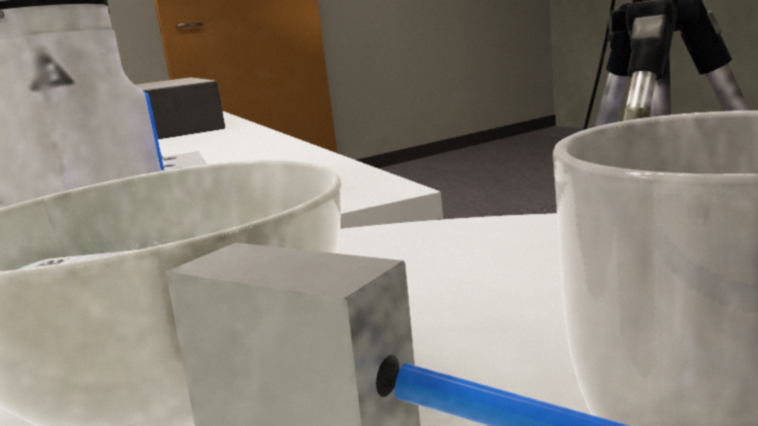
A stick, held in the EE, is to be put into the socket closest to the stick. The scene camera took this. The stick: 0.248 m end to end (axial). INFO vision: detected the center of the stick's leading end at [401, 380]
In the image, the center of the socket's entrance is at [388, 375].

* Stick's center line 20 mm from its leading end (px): [490, 407]
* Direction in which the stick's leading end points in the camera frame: [-0.90, -0.17, 0.41]
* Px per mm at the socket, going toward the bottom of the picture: 4.7
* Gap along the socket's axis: 2.4 mm
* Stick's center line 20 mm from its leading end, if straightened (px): [487, 399]

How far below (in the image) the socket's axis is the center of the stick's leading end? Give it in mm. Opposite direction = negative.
0.4

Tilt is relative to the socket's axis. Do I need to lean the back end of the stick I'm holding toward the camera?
Yes.

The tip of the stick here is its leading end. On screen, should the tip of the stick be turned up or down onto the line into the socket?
down

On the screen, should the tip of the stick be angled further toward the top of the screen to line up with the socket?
No
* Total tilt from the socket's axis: 10°
